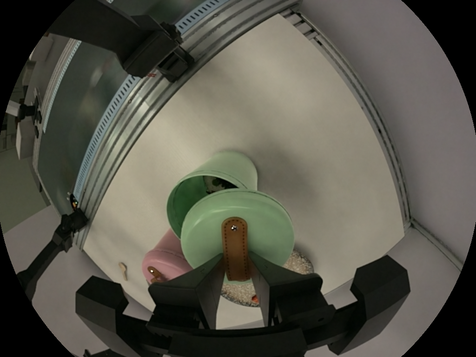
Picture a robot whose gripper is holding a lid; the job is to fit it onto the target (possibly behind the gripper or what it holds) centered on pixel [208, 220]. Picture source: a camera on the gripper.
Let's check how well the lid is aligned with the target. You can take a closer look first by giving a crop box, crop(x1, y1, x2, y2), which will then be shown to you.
crop(110, 80, 380, 350)
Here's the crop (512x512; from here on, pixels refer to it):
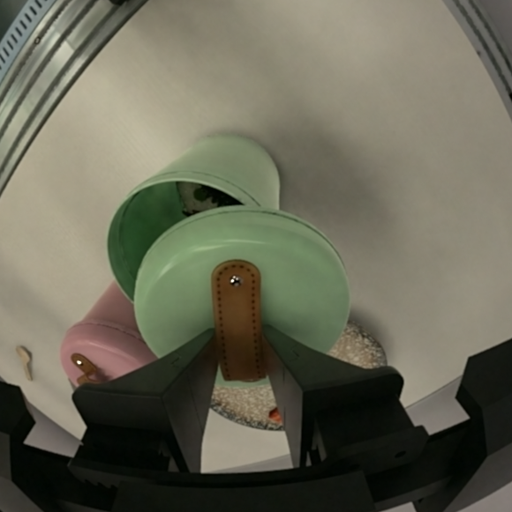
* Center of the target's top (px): (187, 266)
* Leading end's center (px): (242, 302)
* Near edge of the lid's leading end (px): (276, 209)
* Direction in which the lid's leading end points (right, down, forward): [-0.03, -0.33, 0.94]
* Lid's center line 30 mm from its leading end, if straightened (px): (236, 341)
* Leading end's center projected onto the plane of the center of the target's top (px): (244, 287)

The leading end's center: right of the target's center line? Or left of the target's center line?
Right

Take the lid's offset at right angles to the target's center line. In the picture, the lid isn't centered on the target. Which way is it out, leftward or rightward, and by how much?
Rightward, 34.3 mm

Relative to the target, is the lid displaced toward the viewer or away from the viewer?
Away from the viewer

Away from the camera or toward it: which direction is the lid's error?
Away from the camera.

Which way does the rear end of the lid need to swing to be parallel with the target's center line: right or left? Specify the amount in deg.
Left, 7.7°

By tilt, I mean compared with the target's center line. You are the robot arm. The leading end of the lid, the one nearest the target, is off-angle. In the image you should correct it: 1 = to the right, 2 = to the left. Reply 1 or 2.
1

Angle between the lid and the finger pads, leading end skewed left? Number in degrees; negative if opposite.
0.3

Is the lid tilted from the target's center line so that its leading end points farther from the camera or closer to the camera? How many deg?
0.0°
